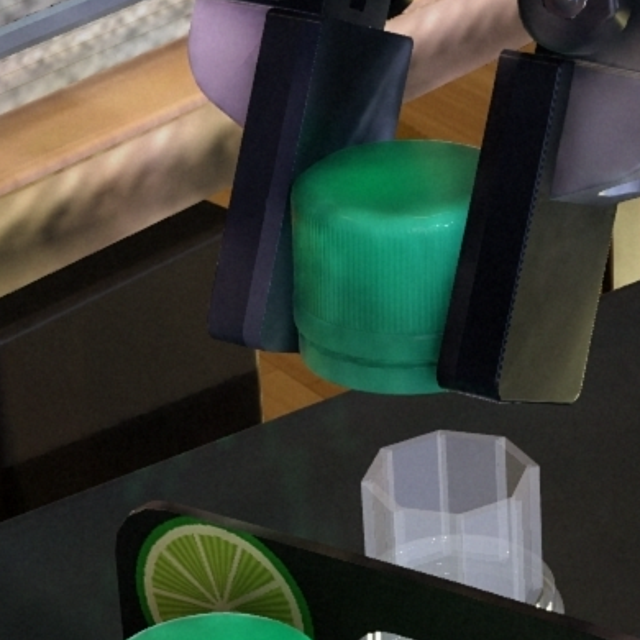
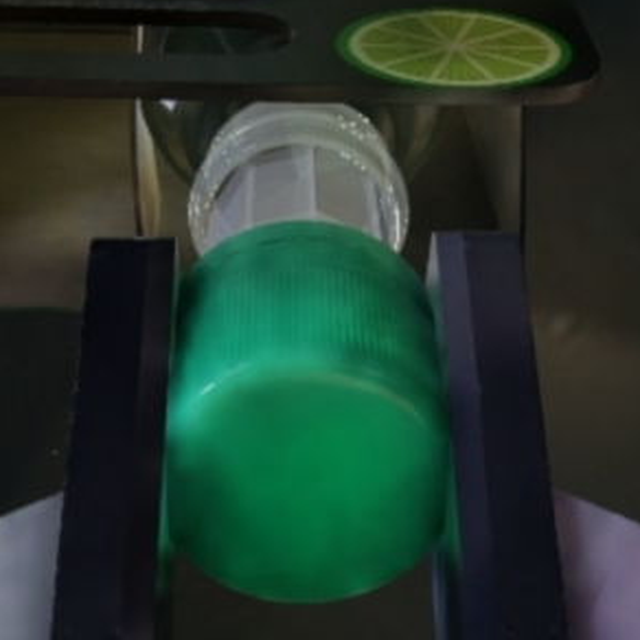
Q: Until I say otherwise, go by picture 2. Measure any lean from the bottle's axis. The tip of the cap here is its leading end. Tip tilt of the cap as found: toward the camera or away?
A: As found, the tip is tilted 3.7° toward the camera.

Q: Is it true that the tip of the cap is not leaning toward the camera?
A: No

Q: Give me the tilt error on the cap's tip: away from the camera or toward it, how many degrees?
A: Toward the camera, 3.7°

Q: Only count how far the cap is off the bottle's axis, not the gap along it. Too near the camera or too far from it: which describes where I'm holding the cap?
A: Too near the camera.

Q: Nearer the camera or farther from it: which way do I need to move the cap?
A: Farther from it.

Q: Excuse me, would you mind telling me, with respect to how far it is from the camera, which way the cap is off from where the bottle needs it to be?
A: Too near the camera
